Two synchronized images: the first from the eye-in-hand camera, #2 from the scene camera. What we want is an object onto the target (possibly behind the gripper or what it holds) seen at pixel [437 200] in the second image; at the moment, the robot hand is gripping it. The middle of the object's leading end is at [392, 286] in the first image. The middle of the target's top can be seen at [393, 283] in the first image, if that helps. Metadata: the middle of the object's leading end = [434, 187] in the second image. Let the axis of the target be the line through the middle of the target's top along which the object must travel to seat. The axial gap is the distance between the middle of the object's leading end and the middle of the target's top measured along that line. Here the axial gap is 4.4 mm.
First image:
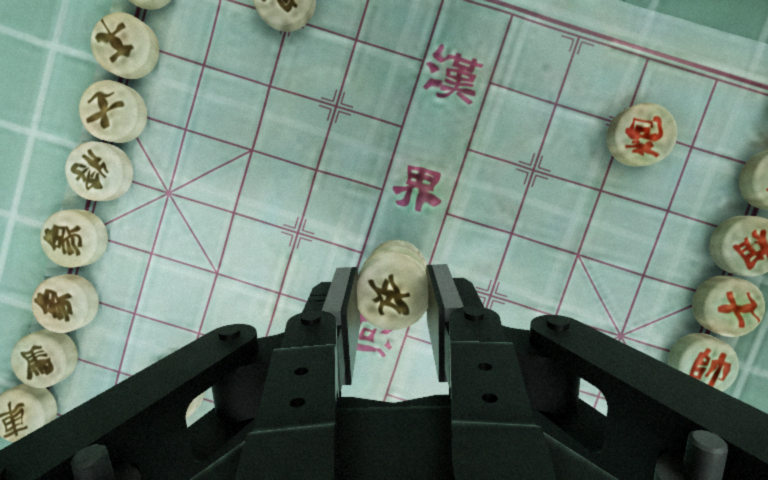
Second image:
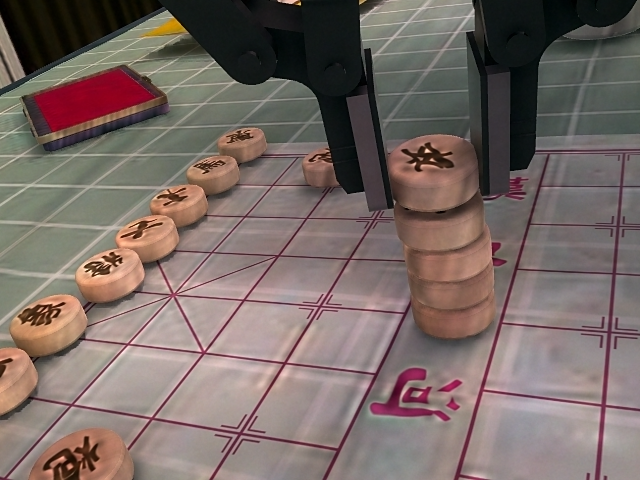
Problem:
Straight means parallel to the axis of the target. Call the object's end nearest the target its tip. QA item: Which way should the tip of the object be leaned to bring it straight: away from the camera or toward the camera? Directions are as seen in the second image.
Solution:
The tip should be leaned 8° toward the camera.
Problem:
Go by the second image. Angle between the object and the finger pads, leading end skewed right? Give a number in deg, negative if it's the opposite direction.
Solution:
0
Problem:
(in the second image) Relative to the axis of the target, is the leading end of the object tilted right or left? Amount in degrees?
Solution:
Left, 1 degree
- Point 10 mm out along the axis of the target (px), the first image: [393, 288]
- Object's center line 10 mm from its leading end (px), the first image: [392, 295]
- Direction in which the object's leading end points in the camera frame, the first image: [0.01, -0.22, 0.98]
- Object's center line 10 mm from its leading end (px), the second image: [431, 156]
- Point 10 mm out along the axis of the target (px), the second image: [433, 168]
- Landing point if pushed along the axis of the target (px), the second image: [436, 200]
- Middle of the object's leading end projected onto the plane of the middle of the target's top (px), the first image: [392, 283]
